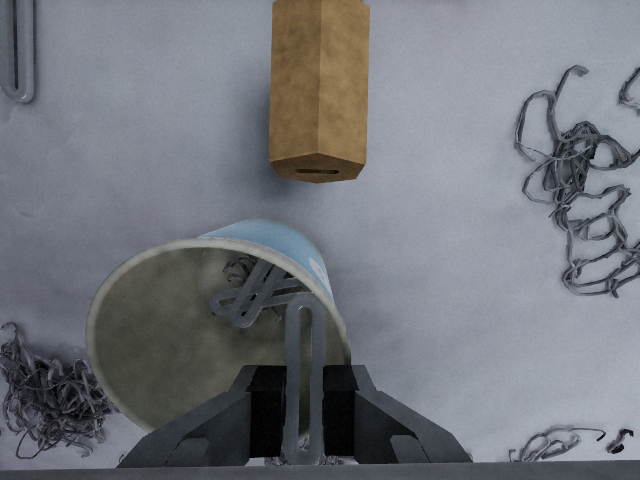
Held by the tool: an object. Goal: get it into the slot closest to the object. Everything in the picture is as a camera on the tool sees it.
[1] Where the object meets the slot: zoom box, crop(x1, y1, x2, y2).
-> crop(110, 90, 500, 480)
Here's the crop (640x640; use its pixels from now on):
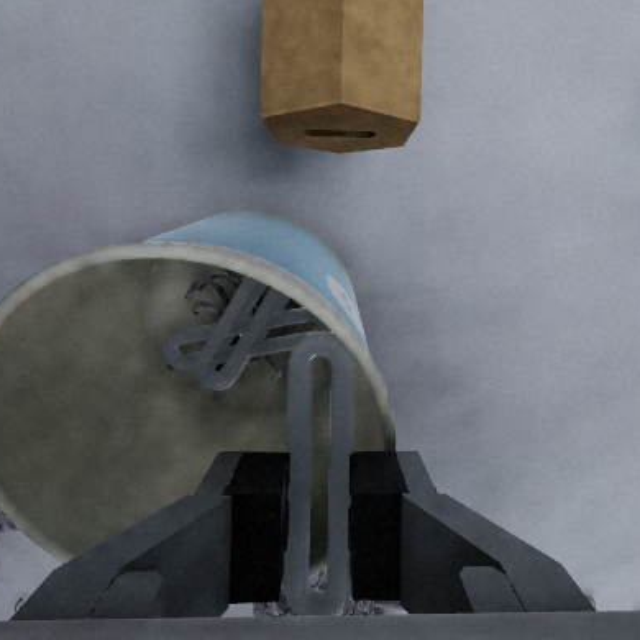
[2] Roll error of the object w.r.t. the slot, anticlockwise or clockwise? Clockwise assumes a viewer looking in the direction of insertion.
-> Anticlockwise
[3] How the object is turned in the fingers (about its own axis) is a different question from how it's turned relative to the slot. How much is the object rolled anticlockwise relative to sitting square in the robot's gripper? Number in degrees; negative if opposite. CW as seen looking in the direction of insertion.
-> 11
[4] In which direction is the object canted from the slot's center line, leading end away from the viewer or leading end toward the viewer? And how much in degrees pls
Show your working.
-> If it were straight, the object would be seen about 102° from end-on
It's seen about 102° from end-on
Its rear end leans 102 - 102 = 0°
So: 0 deg
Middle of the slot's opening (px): [340, 133]
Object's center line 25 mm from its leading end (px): [320, 450]
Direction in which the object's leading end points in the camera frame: [0.02, -1.00, 0.02]
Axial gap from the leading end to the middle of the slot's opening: 41.7 mm
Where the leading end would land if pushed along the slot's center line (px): [327, 134]
